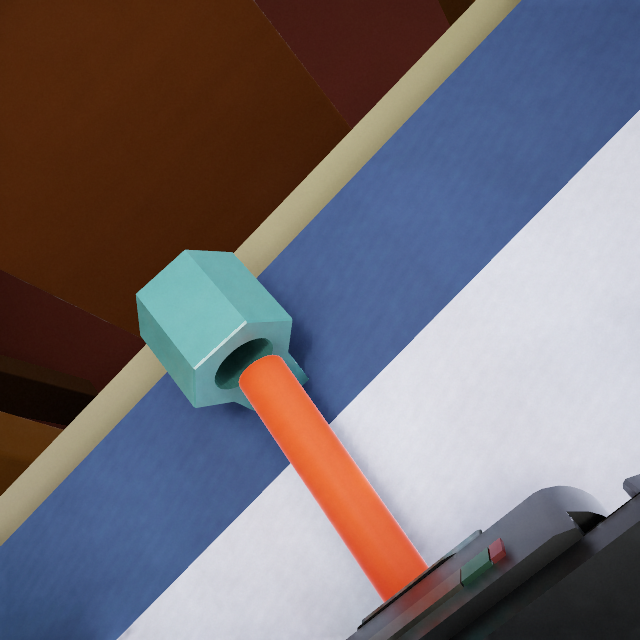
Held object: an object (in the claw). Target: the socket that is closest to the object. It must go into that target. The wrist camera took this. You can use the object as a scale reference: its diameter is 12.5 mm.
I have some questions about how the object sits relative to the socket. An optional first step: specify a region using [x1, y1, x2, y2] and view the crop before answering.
[170, 270, 390, 490]
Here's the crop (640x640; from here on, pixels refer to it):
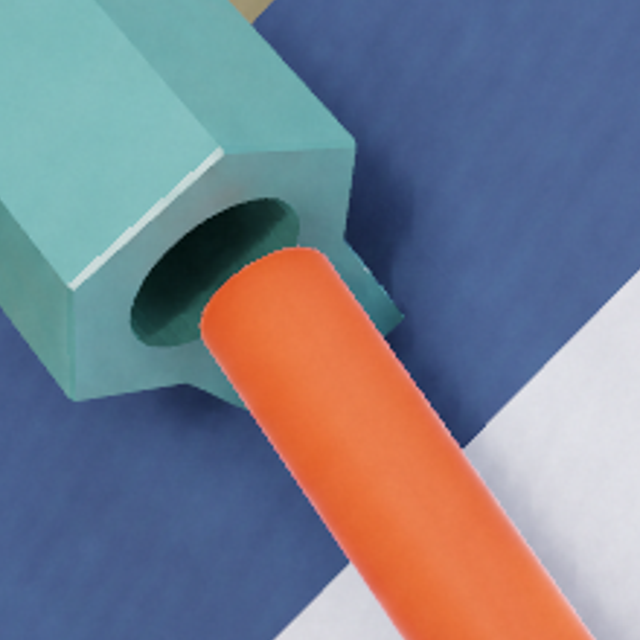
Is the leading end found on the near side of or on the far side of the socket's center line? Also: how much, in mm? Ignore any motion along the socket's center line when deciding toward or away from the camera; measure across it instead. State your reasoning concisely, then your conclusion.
Leading end at [259, 290], socket at [216, 274]
Gap along the axis ≈ 1.8 mm
Pushed straight in, it lands at [246, 275]
Its miss has a component of 20.9 px to the far side
Scale that way ≈ 5.57 px/mm
Offset = 20.9 / 5.57 = 3.8 mm
Answer: 3.8 mm to the far side
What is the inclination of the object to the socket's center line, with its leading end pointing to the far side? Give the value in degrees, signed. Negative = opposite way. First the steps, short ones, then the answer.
Leading end at [259, 290]
30 mm back along its center line: [453, 574]
If it were straight, that would be at [474, 550]
The difference has a component of 5.9 px to the far side
At about 4.07 px/mm, that's 5.9 / 4.07 = 1.4 mm
Its tail end leans asin(1.4 / 30) = 3° that way, so its leading end points to the near side
Answer: -3
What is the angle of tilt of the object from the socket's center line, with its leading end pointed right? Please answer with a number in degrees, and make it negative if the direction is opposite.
5
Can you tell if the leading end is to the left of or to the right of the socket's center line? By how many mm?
1.9 mm right
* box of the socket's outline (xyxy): [130, 198, 299, 347]
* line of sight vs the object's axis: 65°
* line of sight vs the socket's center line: 62°
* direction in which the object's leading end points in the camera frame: [-0.55, -0.72, 0.42]
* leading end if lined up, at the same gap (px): [228, 289]
